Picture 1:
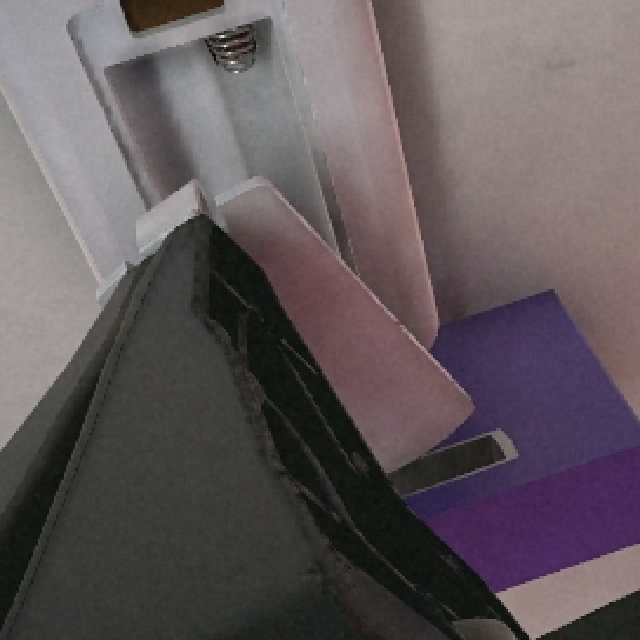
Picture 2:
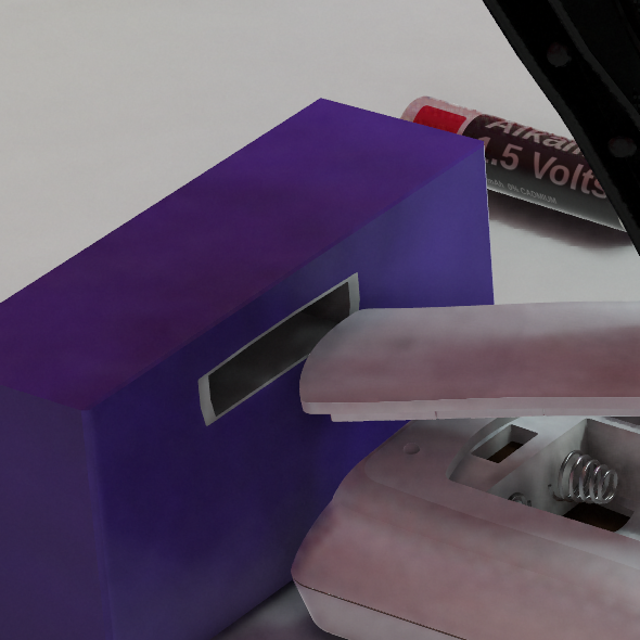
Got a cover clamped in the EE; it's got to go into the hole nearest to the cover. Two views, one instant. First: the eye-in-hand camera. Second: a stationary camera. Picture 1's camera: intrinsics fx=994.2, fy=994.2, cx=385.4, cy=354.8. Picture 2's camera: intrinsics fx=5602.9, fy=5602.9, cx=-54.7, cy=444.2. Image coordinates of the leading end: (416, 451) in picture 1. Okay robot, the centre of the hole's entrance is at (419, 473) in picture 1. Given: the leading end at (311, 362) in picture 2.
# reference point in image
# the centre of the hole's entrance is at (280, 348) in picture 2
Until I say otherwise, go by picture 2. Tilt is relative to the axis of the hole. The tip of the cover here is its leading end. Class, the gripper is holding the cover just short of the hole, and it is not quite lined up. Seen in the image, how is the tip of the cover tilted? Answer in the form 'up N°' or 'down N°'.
down 17°
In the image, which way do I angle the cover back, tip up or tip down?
Tip up
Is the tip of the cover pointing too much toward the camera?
Yes
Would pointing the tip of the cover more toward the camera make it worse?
Yes
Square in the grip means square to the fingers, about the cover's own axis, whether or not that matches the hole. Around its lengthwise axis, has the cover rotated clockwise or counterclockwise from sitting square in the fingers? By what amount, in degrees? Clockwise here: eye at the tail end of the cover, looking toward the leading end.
3° counterclockwise
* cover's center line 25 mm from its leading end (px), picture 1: (336, 379)
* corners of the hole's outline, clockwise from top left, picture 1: (333, 487), (493, 432), (507, 460), (342, 516)
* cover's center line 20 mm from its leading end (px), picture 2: (465, 360)
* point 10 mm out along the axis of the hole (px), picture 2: (345, 367)
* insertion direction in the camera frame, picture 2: [-0.75, -0.25, 0.61]
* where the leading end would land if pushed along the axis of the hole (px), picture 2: (279, 352)
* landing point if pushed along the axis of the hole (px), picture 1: (421, 471)
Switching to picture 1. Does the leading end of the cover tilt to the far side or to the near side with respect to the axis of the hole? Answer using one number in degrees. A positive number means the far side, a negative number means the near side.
8
